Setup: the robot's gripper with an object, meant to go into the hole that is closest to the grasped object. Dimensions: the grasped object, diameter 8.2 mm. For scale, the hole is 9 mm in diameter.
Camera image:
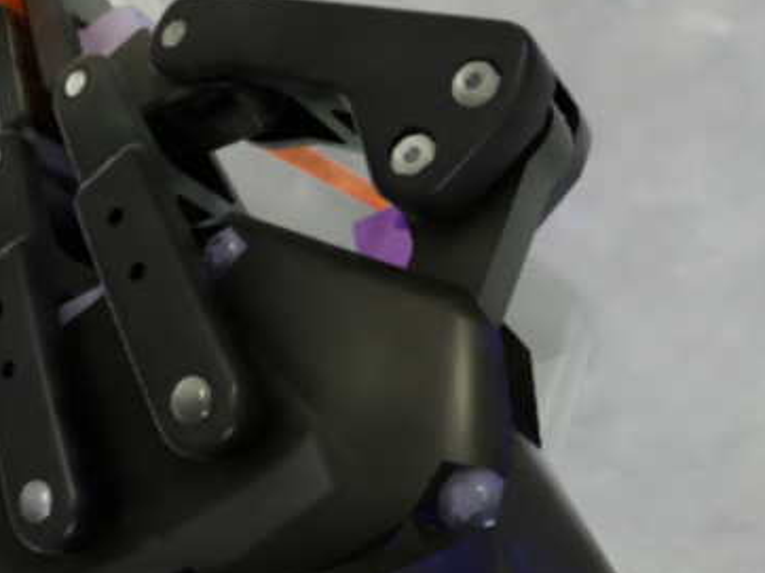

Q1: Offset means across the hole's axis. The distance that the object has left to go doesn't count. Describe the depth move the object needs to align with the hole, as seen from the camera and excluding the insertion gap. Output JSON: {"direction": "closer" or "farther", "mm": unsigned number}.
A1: {"direction": "closer", "mm": 6.4}

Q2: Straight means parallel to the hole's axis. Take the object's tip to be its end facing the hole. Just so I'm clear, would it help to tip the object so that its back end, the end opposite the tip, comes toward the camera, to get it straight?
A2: No

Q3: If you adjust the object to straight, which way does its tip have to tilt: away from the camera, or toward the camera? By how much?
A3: Toward the camera, 16 degrees
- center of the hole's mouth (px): [404, 220]
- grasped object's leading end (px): [381, 201]
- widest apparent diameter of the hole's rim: 23 px
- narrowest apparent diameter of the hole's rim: 18 px
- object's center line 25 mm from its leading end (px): [357, 188]
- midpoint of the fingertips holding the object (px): [46, 5]
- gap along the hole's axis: 10.6 mm
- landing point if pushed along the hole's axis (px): [395, 209]
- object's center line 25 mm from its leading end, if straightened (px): [343, 179]
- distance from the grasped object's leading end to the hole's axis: 6.7 mm
